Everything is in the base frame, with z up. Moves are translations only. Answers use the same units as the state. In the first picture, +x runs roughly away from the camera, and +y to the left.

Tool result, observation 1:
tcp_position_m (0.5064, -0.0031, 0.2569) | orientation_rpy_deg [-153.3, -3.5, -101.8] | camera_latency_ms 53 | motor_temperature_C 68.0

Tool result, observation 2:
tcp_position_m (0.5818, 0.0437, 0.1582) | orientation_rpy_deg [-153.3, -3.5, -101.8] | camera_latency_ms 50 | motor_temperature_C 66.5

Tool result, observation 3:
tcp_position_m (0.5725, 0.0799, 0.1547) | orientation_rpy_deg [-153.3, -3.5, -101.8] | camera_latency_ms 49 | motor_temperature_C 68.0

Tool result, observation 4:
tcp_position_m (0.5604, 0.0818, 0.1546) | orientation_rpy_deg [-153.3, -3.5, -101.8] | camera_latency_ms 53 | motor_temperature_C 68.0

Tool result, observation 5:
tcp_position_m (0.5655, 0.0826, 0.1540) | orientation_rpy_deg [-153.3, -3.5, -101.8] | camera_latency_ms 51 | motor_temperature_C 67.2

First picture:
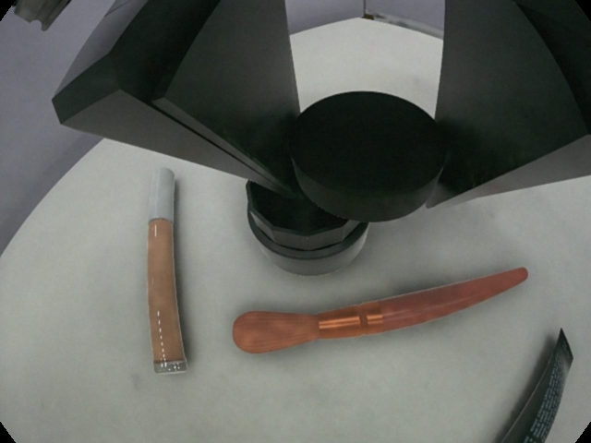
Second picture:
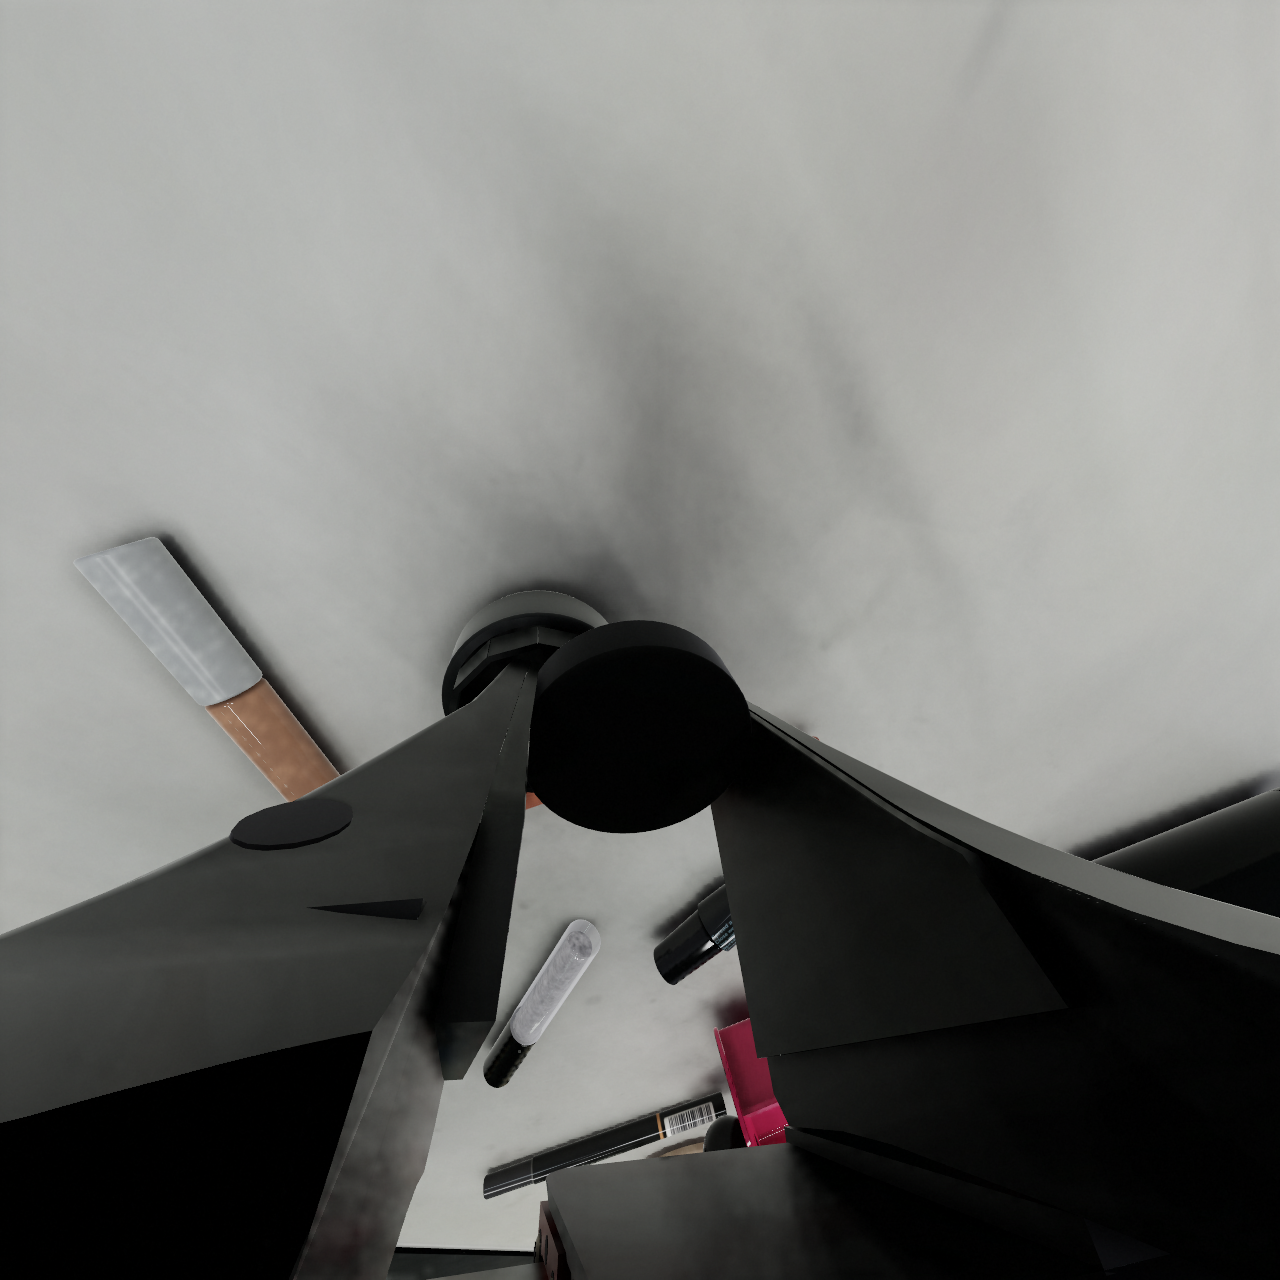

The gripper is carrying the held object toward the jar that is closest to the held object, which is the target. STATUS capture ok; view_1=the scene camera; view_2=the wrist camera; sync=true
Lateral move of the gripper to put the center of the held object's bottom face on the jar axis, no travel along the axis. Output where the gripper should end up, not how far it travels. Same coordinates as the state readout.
(0.5621, 0.1031, 0.1540)
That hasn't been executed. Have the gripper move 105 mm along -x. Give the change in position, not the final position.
(-0.1050, 0.0000, 0.0000)
